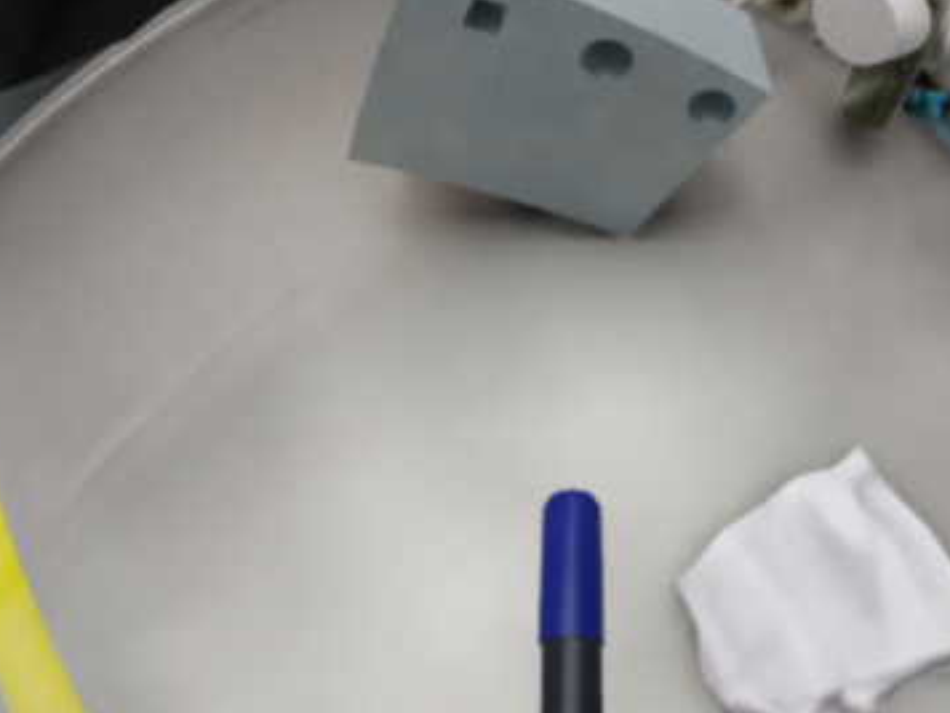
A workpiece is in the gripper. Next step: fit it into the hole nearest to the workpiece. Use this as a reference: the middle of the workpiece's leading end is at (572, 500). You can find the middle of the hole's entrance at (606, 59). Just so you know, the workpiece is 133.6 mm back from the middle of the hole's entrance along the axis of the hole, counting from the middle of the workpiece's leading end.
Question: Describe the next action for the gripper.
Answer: Tilt the workpiece's tail end 11° further from the camera, pivoting on its leading end. Move the workpiece 6.6 mm to the right and 3.3 mm nearer to the camera. Then slide it straight in.
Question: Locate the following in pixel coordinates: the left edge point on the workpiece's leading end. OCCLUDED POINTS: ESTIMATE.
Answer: (544, 500)
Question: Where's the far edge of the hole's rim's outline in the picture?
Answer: (606, 79)
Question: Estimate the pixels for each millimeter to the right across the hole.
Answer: 3.5
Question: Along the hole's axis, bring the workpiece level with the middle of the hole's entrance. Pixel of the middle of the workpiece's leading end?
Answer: (583, 67)
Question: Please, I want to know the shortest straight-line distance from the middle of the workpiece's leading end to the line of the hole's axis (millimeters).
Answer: 7.4 mm
